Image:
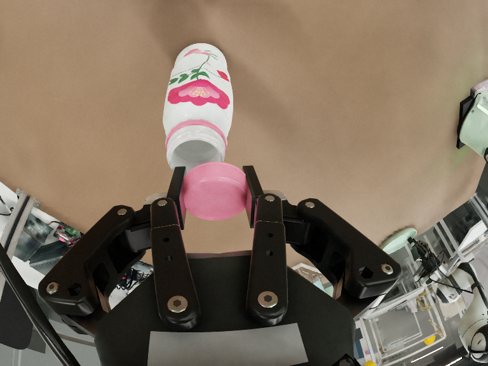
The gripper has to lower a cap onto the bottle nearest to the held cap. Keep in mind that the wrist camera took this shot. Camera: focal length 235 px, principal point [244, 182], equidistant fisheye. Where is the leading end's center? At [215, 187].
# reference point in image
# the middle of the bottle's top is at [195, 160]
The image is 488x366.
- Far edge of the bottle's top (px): [197, 180]
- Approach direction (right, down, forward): [-0.14, -0.71, 0.69]
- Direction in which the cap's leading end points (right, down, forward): [-0.12, -0.71, 0.69]
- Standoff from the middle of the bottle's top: 1.30 cm
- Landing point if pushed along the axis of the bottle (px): [214, 172]
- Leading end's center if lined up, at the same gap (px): [195, 174]
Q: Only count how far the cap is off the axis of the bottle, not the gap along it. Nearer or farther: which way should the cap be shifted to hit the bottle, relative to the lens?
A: Nearer
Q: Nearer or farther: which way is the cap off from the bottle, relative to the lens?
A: Farther
